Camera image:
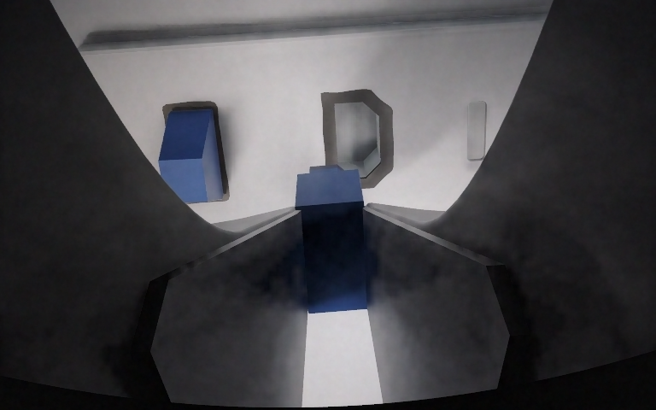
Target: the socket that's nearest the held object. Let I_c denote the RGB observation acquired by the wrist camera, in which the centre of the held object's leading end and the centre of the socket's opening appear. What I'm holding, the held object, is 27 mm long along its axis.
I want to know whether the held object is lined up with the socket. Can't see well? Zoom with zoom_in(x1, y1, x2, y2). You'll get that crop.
zoom_in(190, 10, 490, 310)
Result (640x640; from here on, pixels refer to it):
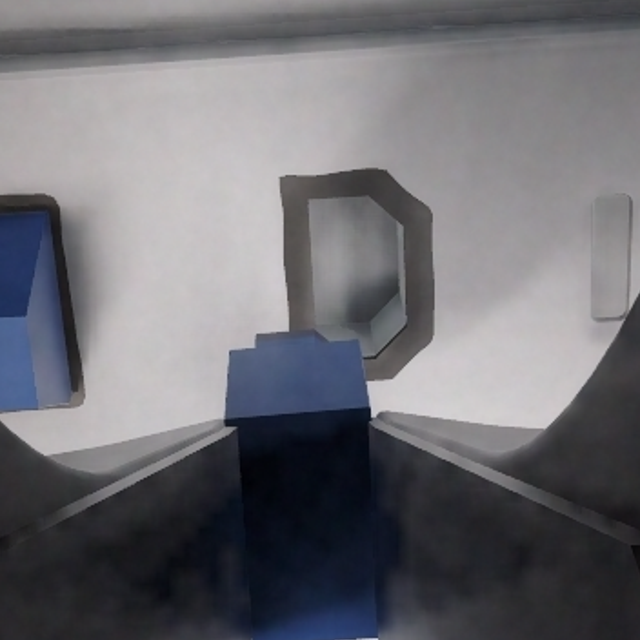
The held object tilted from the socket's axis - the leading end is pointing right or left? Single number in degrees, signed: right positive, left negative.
-1
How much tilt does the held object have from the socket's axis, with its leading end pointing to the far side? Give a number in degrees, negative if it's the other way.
2
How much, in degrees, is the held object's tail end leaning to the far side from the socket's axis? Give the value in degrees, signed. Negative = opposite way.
-2
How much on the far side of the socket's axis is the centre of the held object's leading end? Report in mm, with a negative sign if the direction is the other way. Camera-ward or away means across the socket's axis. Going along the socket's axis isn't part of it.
7
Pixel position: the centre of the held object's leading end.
x=303, y=409
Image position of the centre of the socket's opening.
x=358, y=280
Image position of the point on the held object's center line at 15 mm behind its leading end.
x=306, y=472
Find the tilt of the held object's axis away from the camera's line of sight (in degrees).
22
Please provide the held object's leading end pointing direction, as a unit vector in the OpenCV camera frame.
[-0.01, -0.38, 0.93]
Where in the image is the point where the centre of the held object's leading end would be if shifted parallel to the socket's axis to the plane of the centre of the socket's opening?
x=301, y=348
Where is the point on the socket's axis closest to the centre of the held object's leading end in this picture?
x=367, y=335
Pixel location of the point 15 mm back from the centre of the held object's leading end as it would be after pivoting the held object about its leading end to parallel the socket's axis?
x=305, y=477
